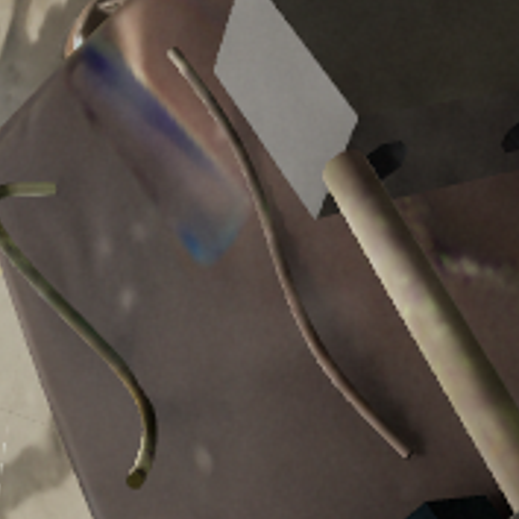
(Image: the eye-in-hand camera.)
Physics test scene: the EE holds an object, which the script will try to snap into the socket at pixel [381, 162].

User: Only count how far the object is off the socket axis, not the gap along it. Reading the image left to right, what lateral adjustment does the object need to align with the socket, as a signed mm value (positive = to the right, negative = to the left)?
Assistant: +3.9 mm

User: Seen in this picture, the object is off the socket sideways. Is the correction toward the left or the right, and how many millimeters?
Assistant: Toward the right, 3.9 mm

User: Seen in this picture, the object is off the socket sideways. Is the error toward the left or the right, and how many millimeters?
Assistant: Toward the left, 3.9 mm

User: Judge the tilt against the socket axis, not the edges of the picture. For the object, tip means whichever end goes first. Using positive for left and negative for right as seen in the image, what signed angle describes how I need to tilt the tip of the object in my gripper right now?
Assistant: 3°

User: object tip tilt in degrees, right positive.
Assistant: 3

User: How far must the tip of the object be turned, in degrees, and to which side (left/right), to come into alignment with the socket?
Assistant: 3 degrees, left

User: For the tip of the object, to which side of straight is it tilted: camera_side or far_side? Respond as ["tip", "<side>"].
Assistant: ["tip", "far_side"]

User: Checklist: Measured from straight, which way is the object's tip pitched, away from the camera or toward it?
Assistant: The tip is pitched 10° away from the camera.

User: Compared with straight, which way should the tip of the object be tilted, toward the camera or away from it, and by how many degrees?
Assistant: Toward the camera, 10°

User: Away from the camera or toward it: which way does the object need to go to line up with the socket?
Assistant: away
